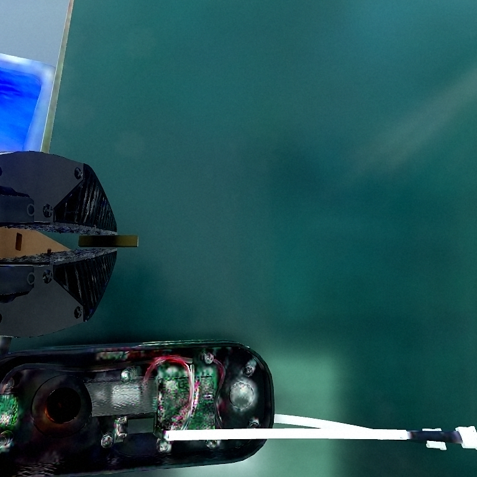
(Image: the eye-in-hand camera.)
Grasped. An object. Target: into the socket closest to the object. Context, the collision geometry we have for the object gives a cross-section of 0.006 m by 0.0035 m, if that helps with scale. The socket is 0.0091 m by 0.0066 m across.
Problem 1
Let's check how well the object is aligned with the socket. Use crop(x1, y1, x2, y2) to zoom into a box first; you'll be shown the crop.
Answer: crop(0, 130, 160, 290)
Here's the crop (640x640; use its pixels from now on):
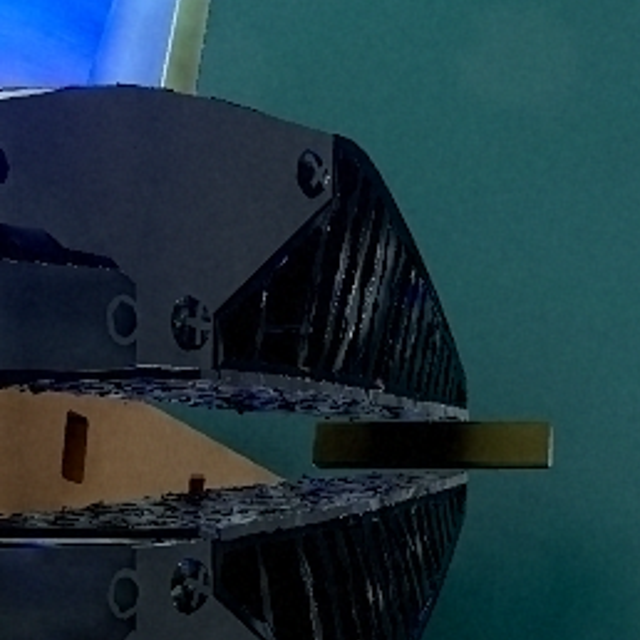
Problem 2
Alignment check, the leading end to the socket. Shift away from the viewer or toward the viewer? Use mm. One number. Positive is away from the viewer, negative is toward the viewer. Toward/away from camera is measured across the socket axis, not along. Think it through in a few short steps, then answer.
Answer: Leading end at (316, 445), socket at (75, 447)
Gap along the axis ≈ 31.1 mm
Pushed straight in, it lands at (63, 444)
Its miss has a component of 11.6 px toward the viewer
Scale that way ≈ 3.49 px/mm
Offset = 11.6 / 3.49 = 3.3 mm
Answer: 3.3
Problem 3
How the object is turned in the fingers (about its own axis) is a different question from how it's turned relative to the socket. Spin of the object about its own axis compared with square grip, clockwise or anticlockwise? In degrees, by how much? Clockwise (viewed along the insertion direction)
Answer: clockwise, 12 degrees
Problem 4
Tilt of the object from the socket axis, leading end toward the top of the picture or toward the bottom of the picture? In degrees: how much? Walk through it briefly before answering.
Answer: Leading end at (316, 445)
30 mm back along its center line: (550, 445)
If it were straight, that would be at (550, 446)
The difference has a component of 0.8 px toward the top of the picture
At about 7.44 px/mm, that's 0.8 / 7.44 = 0.1 mm
Its rear end leans asin(0.1 / 30) = 0° that way
Answer: 0 degrees
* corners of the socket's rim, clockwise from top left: (67, 408), (89, 418), (82, 485), (60, 477)
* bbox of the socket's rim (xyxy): [60, 408, 89, 485]
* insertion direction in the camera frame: [-0.99, 0.00, -0.13]
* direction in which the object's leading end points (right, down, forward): [-0.99, 0.00, -0.14]
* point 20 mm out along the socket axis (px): (236, 447)
